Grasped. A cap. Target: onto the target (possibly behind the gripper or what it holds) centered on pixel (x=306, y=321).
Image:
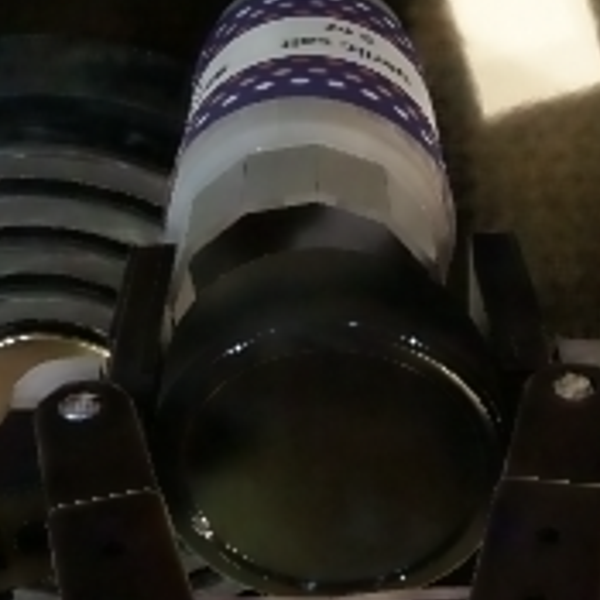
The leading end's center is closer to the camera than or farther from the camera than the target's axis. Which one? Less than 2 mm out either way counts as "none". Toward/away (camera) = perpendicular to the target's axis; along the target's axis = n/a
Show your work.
Leading end at [326, 388], target at [306, 321]
Gap along the axis ≈ 4.5 mm
Pushed straight on, it lands at [326, 371]
Its miss has a component of 49.2 px farther from the camera
Scale that way ≈ 6.13 px/mm
Offset = 49.2 / 6.13 = 8.0 mm
Answer: Farther
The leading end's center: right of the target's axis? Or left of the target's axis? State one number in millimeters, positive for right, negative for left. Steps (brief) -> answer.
Leading end at [326, 388], target at [306, 321]
Gap along the axis ≈ 4.5 mm
Pushed straight on, it lands at [326, 371]
Its miss has a component of 19.2 px right
Scale that way ≈ 7.24 px/mm
Offset = 19.2 / 7.24 = 2.7 mm
Answer: 2.7
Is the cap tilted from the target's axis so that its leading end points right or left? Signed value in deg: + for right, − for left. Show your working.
Leading end at [326, 388]
20 mm back along its center line: [329, 475]
If it were straight, that would be at [328, 477]
The difference has a component of 1.4 px right
At about 8.17 px/mm, that's 1.4 / 8.17 = 0.2 mm
Its back end leans asin(0.2 / 20) = 1° that way, so its leading end points left
Answer: -1
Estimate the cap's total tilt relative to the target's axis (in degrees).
1
